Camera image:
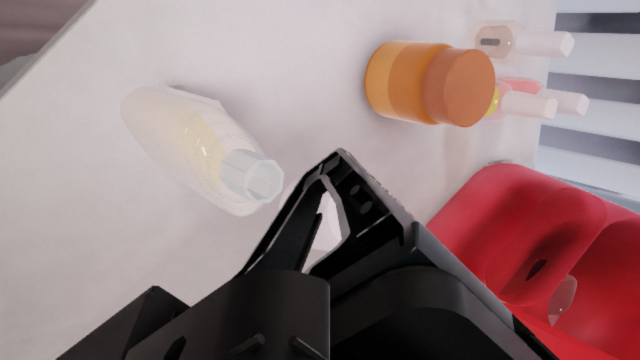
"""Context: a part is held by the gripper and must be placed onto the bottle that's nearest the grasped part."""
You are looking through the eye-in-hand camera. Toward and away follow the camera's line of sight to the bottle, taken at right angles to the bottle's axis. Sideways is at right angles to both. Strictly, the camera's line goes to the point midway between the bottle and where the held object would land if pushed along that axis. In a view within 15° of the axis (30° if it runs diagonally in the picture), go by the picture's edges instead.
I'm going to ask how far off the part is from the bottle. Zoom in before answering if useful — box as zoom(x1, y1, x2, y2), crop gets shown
zoom(170, 110, 390, 330)
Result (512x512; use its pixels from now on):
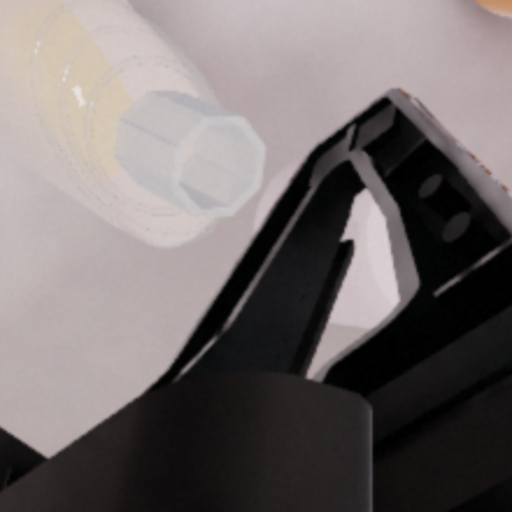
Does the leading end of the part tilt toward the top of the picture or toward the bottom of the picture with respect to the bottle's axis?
Down
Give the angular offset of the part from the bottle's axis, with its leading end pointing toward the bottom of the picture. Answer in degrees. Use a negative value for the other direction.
14
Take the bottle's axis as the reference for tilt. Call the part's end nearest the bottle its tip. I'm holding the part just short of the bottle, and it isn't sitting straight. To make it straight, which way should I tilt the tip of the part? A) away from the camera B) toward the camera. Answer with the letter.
B
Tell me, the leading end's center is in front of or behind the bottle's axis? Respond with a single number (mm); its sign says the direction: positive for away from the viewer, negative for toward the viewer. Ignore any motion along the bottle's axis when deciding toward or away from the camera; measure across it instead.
-4.7
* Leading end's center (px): (327, 236)
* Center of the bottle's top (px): (219, 167)
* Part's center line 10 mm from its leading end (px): (372, 236)
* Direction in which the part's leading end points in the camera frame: [-0.54, 0.05, 0.84]
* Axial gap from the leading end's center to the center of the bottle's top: 36.4 mm
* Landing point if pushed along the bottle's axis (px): (189, 166)
